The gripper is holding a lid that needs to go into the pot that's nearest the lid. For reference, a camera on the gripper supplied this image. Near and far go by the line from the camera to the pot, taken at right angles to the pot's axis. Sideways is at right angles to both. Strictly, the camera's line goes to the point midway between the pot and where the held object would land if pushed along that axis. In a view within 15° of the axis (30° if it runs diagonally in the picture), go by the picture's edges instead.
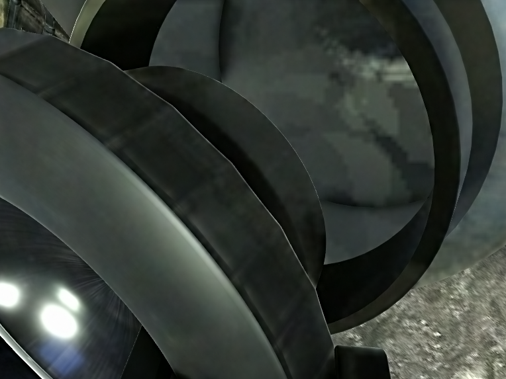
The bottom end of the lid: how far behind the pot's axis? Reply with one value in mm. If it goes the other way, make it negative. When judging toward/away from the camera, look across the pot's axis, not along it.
4.0
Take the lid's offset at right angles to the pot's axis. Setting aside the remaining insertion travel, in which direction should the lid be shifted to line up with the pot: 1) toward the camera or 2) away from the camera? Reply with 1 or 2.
1
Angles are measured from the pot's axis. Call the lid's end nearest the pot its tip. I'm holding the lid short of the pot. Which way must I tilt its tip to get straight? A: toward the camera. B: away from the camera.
B
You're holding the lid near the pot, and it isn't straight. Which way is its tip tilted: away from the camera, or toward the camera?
toward
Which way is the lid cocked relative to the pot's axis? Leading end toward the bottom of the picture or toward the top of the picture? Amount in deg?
1° up
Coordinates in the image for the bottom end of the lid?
(195, 208)
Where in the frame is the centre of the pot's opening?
(219, 178)
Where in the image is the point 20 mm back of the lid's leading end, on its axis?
(139, 258)
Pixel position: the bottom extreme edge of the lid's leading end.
(283, 309)
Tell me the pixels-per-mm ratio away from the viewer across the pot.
3.4
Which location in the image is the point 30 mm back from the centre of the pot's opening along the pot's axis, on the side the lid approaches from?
(147, 239)
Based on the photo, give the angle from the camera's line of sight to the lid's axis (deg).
51
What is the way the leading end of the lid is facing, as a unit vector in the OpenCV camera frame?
[0.56, -0.58, 0.59]
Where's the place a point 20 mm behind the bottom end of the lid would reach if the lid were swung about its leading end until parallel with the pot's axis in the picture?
(145, 251)
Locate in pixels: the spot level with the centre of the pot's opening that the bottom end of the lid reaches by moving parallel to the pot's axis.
(214, 192)
